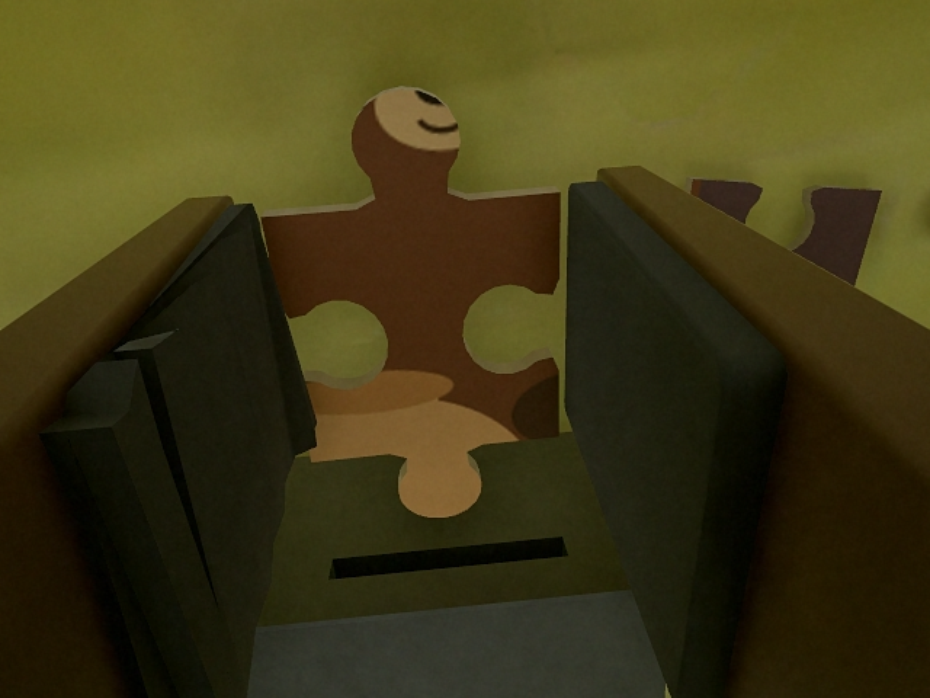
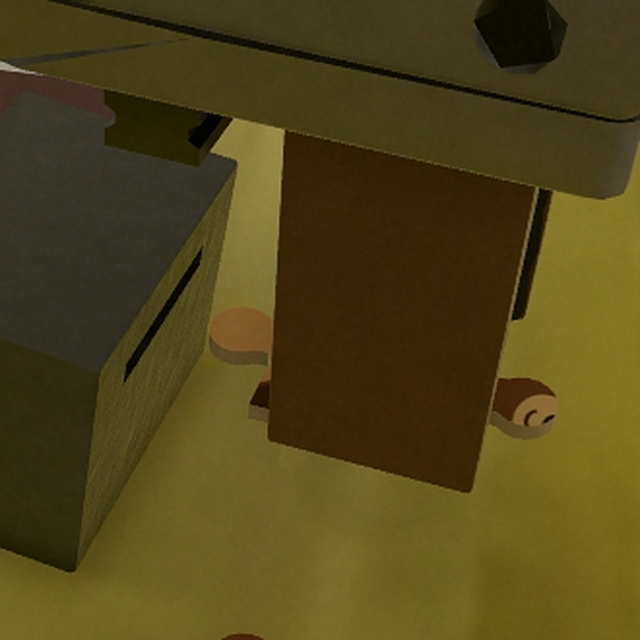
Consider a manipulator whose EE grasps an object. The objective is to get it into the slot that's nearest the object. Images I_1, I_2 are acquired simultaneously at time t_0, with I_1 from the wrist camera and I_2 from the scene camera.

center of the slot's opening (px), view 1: (448, 557)
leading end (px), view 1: (442, 511)
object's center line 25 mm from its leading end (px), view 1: (425, 333)
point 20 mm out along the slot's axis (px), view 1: (434, 420)
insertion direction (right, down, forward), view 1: [0.07, 0.93, 0.37]
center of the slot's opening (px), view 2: (165, 311)
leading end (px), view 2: (211, 328)
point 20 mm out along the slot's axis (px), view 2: (297, 356)
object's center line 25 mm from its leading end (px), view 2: (380, 371)
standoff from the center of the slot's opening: 7.0 mm
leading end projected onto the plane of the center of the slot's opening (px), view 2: (165, 312)
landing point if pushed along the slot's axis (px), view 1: (447, 556)
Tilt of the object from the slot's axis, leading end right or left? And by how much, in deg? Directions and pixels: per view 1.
0°
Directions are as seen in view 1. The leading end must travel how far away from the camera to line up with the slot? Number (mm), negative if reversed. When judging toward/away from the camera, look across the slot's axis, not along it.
-0.3
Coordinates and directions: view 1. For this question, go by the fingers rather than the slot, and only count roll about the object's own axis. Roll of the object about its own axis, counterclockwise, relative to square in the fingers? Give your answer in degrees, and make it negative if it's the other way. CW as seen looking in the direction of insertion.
1
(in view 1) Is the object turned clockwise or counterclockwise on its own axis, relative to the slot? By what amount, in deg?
1° counterclockwise
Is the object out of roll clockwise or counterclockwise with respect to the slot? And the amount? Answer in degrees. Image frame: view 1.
1° counterclockwise
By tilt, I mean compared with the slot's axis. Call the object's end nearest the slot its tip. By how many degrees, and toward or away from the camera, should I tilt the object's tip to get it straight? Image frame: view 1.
6 degrees, toward the camera.
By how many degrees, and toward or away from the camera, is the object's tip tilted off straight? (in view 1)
6 degrees, away from the camera.
